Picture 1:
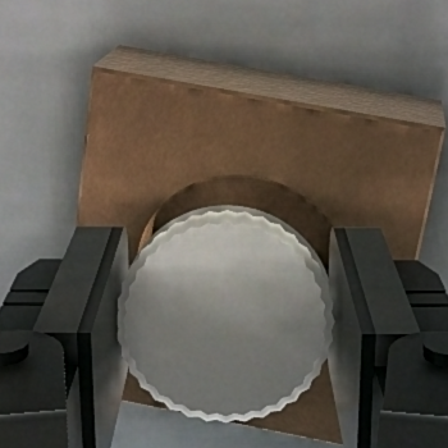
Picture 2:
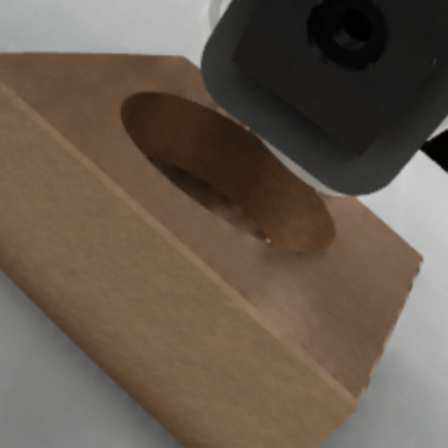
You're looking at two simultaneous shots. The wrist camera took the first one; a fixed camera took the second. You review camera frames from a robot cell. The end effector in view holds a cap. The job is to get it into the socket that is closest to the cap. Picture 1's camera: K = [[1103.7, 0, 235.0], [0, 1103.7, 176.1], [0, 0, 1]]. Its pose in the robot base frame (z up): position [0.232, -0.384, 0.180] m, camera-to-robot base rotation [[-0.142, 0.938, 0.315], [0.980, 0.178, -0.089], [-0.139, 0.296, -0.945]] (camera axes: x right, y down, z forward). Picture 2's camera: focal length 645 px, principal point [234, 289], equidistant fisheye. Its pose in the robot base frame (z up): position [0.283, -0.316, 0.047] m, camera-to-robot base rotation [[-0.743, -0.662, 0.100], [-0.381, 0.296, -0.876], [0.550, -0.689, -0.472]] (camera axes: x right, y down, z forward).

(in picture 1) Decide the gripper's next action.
Swing the cap's tail end 20 degrees farther from the camera, pivoting on its leading end. Then guide it straight in.
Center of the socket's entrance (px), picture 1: [242, 277]
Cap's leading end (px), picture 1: [228, 310]
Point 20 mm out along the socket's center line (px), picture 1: [223, 331]
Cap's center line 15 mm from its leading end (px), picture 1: [227, 320]
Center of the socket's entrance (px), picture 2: [232, 163]
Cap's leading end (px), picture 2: [284, 89]
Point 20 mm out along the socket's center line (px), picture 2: [321, 42]
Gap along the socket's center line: 12.2 mm
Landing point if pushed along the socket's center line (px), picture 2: [232, 161]
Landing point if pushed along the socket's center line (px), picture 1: [239, 278]
